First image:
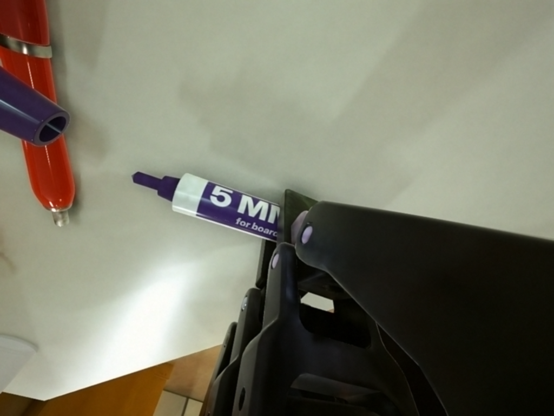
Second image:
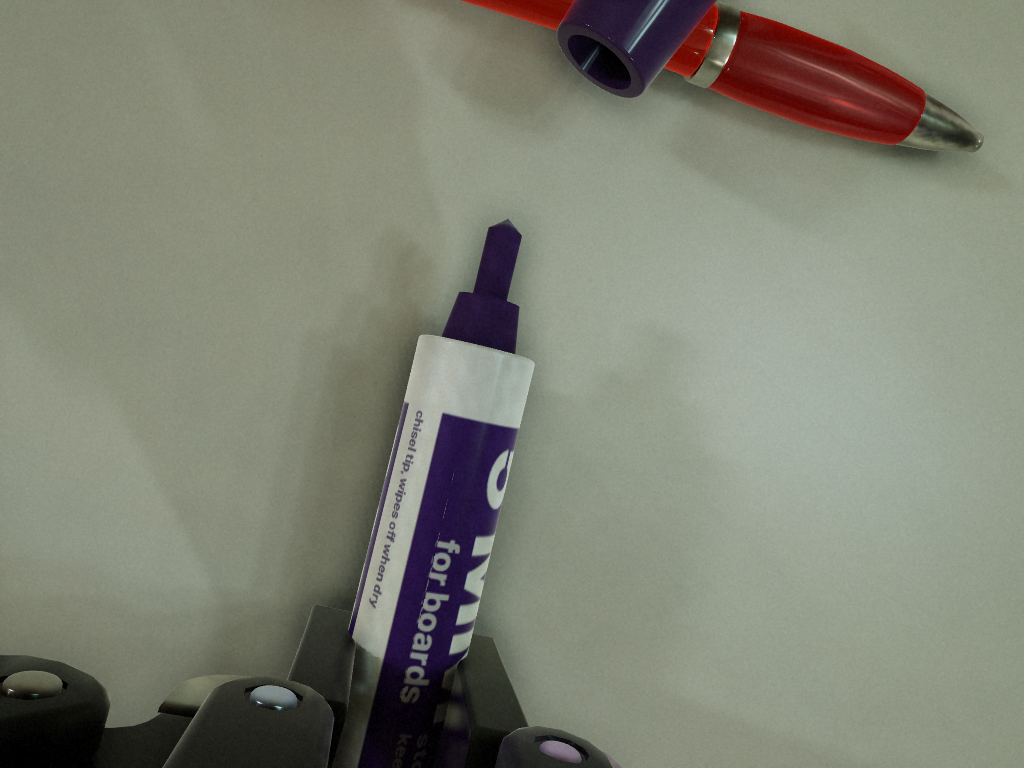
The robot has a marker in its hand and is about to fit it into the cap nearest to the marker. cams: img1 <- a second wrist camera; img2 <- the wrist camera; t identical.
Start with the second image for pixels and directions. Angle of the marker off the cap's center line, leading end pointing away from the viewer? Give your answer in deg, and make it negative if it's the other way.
3.8

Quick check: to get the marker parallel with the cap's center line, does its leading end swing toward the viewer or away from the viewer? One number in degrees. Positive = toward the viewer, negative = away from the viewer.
3.8

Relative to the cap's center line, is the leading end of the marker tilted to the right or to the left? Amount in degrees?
Left, 21.0 deg

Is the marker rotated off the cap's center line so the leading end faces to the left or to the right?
Left

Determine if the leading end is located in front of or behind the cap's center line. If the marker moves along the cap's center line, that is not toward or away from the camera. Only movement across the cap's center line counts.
In front
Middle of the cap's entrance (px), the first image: [53, 129]
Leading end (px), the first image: [131, 175]
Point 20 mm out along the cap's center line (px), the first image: [115, 164]
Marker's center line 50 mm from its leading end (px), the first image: [249, 214]
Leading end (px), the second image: [508, 218]
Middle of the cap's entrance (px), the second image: [599, 63]
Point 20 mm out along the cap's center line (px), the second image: [522, 174]
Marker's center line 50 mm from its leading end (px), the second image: [427, 559]
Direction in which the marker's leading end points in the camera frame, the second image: [0.23, -0.97, 0.01]
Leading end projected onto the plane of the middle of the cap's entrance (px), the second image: [615, 63]
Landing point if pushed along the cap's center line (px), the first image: [46, 127]
